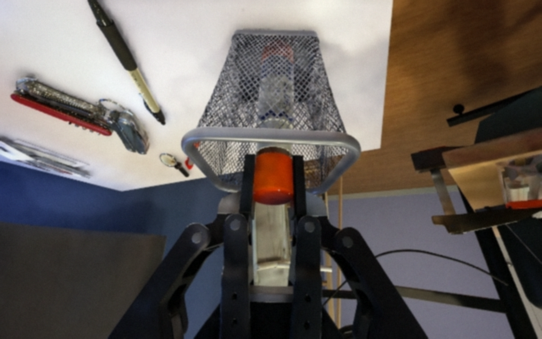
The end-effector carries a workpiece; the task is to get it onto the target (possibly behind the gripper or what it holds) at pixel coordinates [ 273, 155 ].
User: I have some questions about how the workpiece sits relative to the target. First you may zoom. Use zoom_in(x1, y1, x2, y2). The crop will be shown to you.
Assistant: zoom_in(220, 140, 320, 240)
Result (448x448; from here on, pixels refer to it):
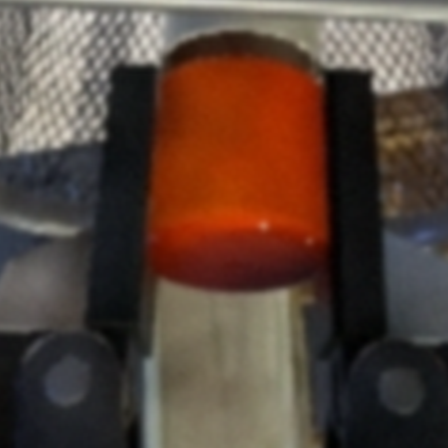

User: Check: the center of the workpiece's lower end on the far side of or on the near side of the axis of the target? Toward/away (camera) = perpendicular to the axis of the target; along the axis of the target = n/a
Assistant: far side

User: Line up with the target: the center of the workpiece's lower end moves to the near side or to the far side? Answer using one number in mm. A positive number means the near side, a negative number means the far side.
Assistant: 4

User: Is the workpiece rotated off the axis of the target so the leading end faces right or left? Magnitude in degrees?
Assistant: left, 1°

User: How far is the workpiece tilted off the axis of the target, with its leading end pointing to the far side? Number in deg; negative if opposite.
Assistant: 6

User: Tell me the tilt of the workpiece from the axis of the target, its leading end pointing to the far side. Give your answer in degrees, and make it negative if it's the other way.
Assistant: 6
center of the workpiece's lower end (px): [238, 107]
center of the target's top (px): [240, 70]
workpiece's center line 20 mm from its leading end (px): [235, 232]
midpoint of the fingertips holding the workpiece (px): [239, 92]
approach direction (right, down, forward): [0.04, -0.92, 0.40]
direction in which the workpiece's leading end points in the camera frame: [0.03, -0.87, 0.50]
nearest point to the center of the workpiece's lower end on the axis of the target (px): [239, 94]
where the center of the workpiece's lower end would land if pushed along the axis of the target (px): [239, 82]
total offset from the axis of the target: 4 mm
